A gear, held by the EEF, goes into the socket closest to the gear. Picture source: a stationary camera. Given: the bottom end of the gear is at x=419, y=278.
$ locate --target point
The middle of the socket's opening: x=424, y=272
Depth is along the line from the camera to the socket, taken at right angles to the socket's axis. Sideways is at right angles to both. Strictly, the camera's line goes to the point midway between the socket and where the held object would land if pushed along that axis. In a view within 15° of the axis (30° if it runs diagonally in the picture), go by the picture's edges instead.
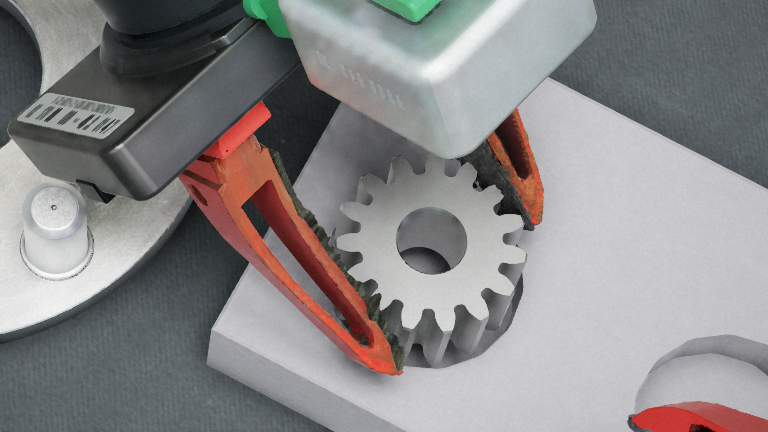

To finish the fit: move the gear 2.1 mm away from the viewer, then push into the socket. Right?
Yes. It's already straight, so go ahead.
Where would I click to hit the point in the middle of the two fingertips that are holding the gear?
x=454, y=282
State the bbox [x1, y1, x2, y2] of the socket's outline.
[325, 180, 523, 368]
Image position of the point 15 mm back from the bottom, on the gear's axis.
x=426, y=256
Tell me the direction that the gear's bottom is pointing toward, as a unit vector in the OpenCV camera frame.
[-0.09, 0.35, 0.93]
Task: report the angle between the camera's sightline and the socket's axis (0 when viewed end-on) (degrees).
20.5
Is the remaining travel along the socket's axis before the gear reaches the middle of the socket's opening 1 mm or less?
yes
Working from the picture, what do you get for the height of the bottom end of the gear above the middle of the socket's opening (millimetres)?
0.9
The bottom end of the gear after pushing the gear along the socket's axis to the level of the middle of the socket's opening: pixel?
x=419, y=279
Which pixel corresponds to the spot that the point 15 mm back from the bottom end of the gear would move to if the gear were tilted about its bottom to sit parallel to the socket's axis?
x=428, y=256
